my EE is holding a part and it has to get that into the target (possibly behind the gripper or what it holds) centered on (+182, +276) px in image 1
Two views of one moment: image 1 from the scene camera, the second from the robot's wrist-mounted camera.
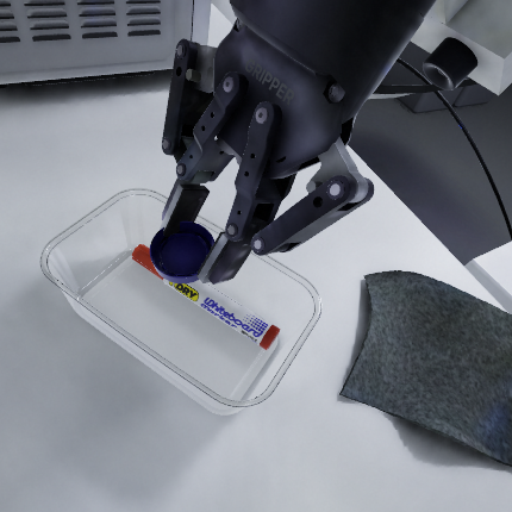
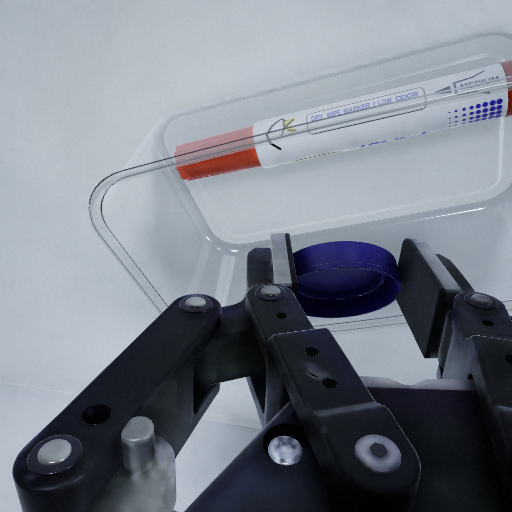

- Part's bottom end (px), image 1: (184, 256)
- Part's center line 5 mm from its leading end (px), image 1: (183, 252)
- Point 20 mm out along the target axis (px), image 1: (183, 257)
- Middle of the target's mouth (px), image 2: (347, 250)
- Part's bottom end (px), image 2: (336, 270)
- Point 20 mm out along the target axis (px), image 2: (351, 293)
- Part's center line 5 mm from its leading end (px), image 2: (337, 283)
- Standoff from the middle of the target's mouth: 14 mm
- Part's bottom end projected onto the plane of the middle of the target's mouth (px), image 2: (334, 242)
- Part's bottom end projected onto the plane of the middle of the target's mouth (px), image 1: (183, 269)

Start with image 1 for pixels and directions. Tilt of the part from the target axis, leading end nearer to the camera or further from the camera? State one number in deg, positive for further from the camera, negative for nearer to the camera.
10

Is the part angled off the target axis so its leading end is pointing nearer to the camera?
No

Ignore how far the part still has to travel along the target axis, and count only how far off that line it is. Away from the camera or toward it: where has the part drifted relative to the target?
Away from it

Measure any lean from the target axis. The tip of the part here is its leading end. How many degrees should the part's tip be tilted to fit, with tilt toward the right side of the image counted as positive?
-8°

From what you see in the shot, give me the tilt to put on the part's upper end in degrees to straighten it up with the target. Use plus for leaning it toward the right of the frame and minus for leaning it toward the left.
8°

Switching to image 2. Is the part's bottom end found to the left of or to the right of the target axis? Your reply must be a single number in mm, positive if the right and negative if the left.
-4

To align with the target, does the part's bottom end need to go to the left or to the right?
Right

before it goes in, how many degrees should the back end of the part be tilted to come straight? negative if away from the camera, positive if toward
+13°

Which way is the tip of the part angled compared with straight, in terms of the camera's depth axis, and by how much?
Toward the camera, 13°
